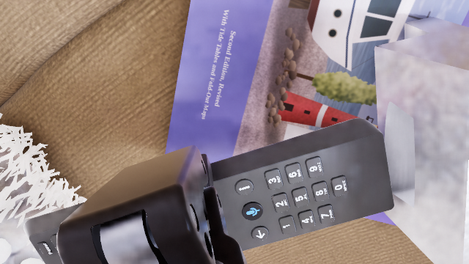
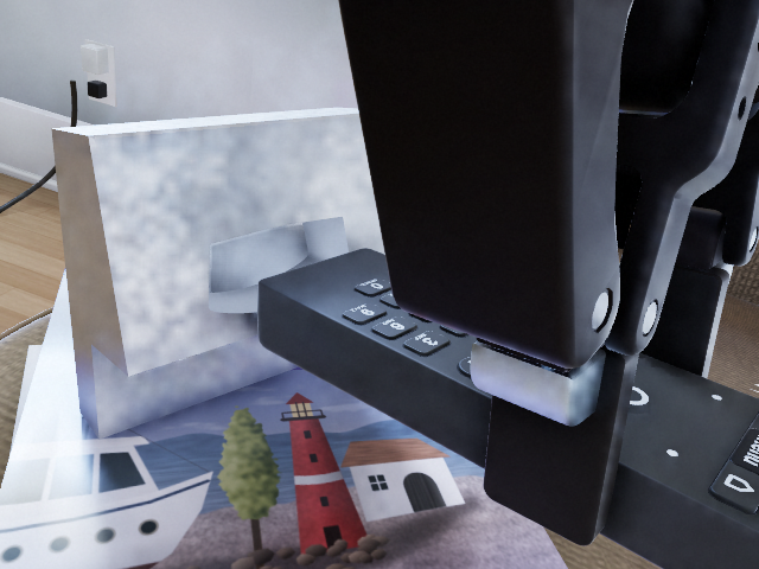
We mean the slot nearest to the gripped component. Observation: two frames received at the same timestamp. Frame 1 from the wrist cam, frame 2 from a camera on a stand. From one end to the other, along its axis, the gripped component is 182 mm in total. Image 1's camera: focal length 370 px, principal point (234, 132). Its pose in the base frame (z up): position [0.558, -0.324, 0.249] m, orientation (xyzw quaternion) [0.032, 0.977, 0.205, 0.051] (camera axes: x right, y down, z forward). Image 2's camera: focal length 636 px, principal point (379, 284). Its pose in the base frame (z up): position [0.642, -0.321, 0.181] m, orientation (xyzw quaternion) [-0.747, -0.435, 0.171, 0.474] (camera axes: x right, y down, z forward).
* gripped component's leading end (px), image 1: (381, 160)
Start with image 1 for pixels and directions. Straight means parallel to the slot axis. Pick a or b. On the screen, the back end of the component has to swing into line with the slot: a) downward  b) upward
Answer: b
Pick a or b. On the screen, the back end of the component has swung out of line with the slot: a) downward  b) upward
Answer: a
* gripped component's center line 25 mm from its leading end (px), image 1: (331, 175)
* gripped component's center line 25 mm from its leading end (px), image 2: (374, 324)
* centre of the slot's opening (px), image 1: (399, 155)
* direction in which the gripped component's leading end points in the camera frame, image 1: [0.95, -0.29, -0.06]
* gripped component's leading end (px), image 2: (312, 295)
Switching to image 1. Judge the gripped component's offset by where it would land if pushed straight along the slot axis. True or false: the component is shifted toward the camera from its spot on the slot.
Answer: False
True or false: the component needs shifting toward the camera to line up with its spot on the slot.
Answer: True
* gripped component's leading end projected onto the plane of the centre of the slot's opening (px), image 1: (388, 159)
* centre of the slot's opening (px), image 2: (284, 266)
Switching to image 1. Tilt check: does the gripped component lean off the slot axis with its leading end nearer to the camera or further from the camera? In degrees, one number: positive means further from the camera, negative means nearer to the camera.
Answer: -8
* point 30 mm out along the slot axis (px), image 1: (337, 170)
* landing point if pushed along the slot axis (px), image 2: (305, 292)
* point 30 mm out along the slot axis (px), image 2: (349, 291)
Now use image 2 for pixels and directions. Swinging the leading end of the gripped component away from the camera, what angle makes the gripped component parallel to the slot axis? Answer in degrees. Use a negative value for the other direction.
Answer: 8
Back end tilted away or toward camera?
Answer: away
